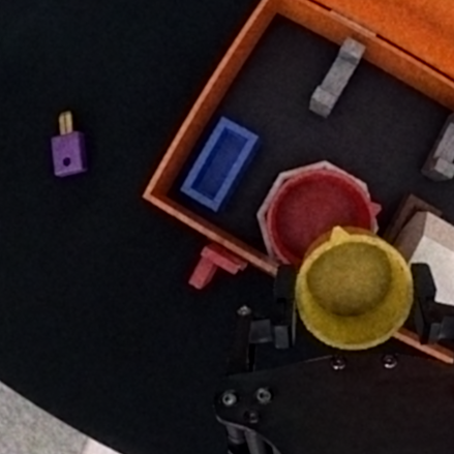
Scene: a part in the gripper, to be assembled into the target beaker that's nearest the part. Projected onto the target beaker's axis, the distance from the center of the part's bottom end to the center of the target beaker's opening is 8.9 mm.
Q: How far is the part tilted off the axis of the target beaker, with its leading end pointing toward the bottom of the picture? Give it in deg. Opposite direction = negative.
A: -2

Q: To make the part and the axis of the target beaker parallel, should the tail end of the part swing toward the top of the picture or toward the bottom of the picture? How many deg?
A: Up, 2 degrees

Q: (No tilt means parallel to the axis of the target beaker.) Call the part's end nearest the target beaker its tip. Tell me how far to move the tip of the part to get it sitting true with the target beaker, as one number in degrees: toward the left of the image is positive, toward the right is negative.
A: 4°

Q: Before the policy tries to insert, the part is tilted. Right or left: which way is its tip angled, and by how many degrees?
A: Right, 4 degrees

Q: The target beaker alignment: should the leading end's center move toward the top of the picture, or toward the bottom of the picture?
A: Up

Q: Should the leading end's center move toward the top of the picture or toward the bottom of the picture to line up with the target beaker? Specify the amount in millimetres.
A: Up, 25.5 mm

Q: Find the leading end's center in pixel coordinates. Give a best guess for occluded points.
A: (348, 274)

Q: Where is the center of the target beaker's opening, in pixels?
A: (321, 223)

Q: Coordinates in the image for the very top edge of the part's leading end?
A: (349, 226)

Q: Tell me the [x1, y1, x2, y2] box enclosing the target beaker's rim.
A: [271, 173, 369, 272]

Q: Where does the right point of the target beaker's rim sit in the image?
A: (370, 222)

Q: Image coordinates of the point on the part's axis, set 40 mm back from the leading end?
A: (354, 292)

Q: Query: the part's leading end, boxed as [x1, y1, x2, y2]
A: [300, 226, 396, 320]

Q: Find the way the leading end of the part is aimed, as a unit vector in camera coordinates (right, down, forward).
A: [0.02, 0.03, 1.00]

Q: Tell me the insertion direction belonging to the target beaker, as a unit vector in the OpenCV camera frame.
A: [-0.06, 0.06, 1.00]

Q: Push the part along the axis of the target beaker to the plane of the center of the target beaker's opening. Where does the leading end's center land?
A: (346, 272)

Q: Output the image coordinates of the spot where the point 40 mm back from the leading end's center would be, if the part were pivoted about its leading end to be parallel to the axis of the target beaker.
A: (361, 289)

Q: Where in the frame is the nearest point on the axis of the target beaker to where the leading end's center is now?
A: (322, 223)
